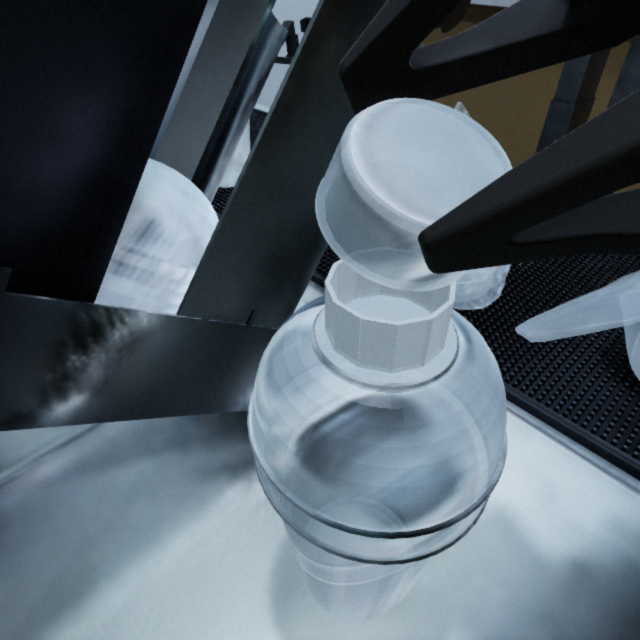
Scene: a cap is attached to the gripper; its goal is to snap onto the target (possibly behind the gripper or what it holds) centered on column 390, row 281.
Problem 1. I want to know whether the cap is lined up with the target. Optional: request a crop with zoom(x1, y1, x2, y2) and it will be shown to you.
zoom(240, 70, 520, 350)
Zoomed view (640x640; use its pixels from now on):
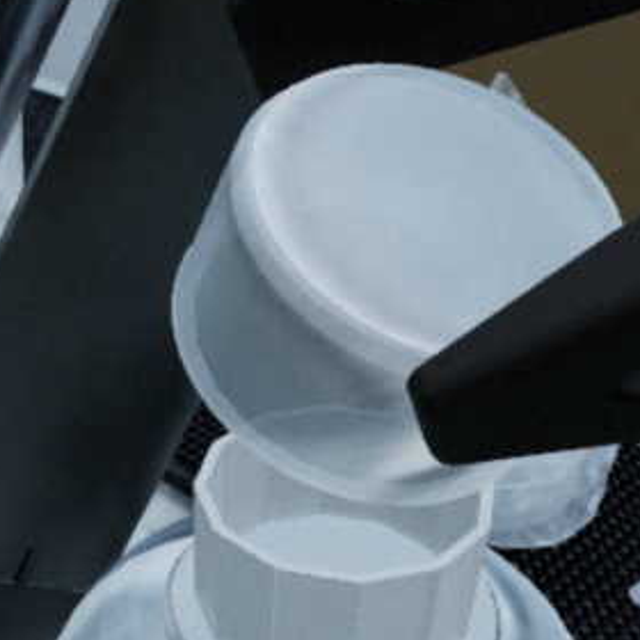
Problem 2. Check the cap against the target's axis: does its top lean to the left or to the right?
Right
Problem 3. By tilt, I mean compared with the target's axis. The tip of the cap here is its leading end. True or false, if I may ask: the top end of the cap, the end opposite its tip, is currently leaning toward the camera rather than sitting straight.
True
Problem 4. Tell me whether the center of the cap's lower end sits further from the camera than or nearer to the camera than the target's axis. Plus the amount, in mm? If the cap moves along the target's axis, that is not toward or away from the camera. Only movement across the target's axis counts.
0 mm
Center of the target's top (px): (343, 483)
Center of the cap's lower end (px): (362, 336)
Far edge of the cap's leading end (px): (393, 205)
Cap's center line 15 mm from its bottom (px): (416, 235)
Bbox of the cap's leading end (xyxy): [172, 192, 545, 506]
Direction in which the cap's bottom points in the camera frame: [-0.19, 0.45, 0.87]
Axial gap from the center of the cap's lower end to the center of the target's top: 20 mm
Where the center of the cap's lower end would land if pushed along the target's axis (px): (346, 485)
